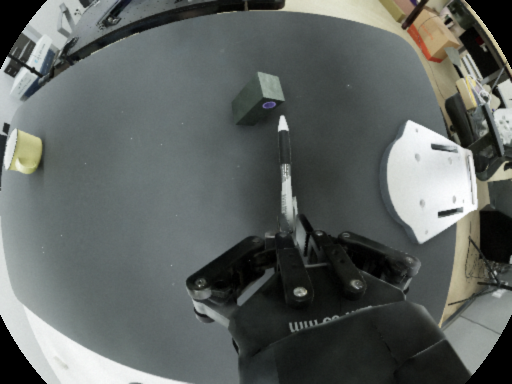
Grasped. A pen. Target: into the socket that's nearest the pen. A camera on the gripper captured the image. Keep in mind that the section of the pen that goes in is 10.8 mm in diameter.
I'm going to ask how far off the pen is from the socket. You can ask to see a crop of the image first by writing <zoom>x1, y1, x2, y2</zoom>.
<zoom>240, 50, 340, 150</zoom>
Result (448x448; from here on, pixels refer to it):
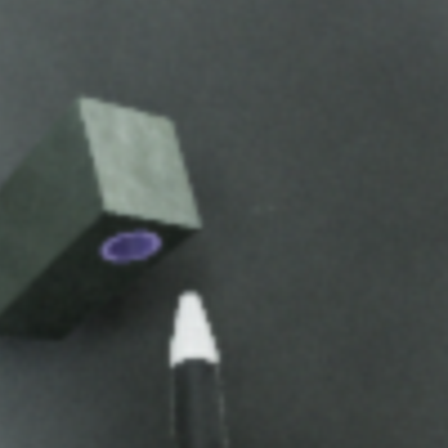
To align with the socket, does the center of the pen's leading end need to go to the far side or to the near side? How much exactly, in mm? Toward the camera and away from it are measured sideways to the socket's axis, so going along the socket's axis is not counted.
Unclear from this view: probably between 6.0 mm to the near side and 4.0 mm to the far side. A closer look or another angle would help.
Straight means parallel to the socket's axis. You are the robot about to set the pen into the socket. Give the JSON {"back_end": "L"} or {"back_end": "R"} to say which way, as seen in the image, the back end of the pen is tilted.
{"back_end": "L"}
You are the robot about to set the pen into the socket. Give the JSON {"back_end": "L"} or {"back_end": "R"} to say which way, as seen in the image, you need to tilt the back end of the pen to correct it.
{"back_end": "R"}
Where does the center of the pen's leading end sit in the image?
(189, 297)
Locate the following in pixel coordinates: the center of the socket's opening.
(131, 247)
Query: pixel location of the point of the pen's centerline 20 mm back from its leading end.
(195, 373)
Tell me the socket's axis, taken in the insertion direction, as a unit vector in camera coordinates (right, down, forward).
[-0.17, -0.98, 0.07]
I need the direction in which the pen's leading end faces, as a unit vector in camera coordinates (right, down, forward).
[-0.01, -0.98, 0.17]
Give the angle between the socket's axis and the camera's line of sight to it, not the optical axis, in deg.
62.0
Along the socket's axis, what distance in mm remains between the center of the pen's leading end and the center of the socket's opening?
17.5 mm
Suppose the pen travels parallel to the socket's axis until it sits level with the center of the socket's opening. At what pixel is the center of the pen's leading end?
(173, 233)
